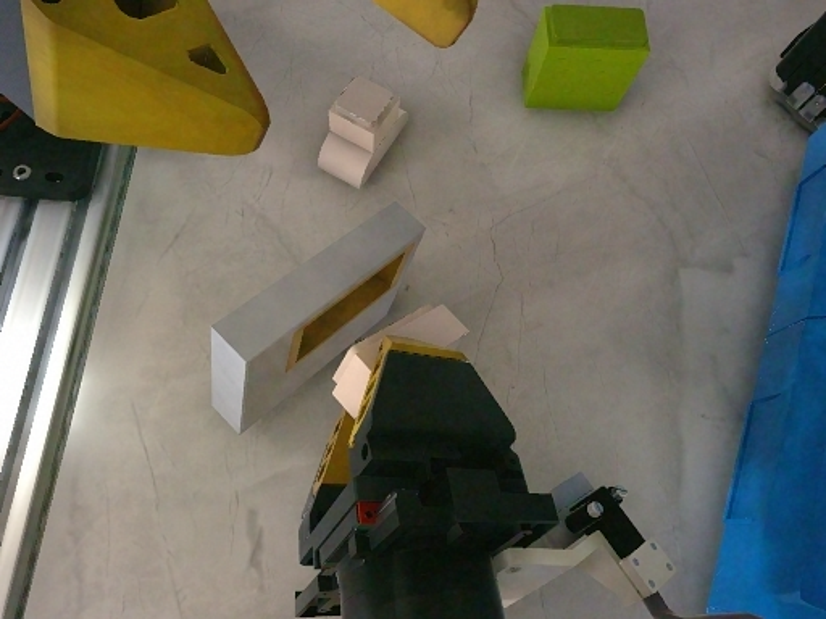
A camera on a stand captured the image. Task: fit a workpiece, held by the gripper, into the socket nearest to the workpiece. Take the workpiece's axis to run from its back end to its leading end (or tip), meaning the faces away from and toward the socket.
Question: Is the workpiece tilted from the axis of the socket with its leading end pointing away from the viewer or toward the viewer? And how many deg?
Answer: Away, 4°
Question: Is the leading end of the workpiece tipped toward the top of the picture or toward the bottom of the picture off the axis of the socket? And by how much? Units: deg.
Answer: Up, 3°
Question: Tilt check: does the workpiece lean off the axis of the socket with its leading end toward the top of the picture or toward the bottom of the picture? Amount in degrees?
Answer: Up, 3°
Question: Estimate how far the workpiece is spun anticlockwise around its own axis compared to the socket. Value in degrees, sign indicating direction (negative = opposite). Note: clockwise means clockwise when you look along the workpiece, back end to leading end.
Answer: -14
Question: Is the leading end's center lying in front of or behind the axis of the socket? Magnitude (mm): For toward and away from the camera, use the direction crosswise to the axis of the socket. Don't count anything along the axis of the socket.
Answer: Can't tell exactly from this view: probably between 3 mm behind and 16 mm behind. A closer look or another angle would help.
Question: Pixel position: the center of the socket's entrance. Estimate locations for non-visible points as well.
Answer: (351, 306)
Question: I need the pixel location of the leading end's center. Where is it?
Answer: (382, 339)
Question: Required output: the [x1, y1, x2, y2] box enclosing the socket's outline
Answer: [295, 250, 405, 363]
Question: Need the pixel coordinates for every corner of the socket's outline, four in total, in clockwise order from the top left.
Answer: (304, 328), (405, 250), (389, 288), (295, 363)
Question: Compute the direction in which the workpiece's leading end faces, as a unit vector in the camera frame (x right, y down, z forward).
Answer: [-0.67, -0.70, 0.25]
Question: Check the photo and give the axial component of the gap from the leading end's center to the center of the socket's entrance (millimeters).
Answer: 21 mm
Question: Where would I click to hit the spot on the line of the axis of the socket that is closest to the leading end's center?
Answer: (382, 336)
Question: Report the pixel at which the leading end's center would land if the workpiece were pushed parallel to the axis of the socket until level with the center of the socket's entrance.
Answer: (351, 309)
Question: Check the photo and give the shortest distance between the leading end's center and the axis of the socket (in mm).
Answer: 6 mm
